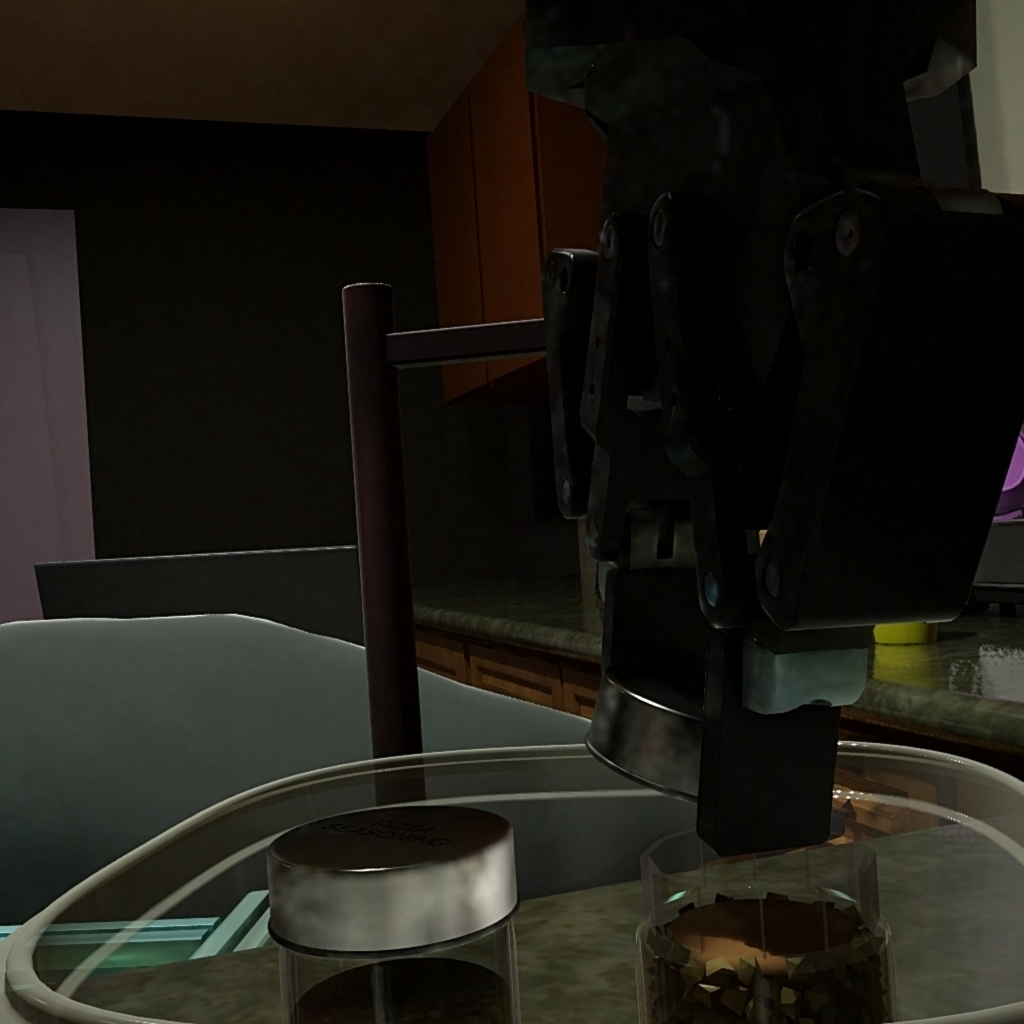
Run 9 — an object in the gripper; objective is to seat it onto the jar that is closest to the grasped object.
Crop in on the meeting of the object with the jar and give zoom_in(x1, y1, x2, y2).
zoom_in(470, 504, 990, 1024)
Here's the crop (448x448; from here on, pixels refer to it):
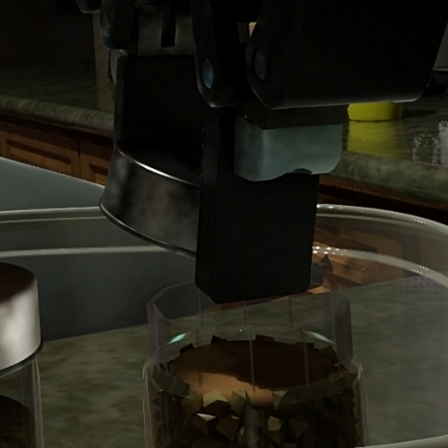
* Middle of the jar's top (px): [245, 300]
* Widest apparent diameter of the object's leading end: 214 px
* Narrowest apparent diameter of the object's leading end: 58 px
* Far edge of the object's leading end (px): [201, 203]
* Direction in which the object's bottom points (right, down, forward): [-0.21, 0.97, 0.10]
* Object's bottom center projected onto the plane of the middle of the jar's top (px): [202, 270]

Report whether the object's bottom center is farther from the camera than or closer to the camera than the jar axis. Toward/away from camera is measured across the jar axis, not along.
Farther

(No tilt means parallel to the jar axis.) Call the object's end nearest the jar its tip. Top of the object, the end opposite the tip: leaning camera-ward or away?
Camera-ward

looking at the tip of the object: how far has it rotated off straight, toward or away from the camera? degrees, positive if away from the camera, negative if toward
+4°
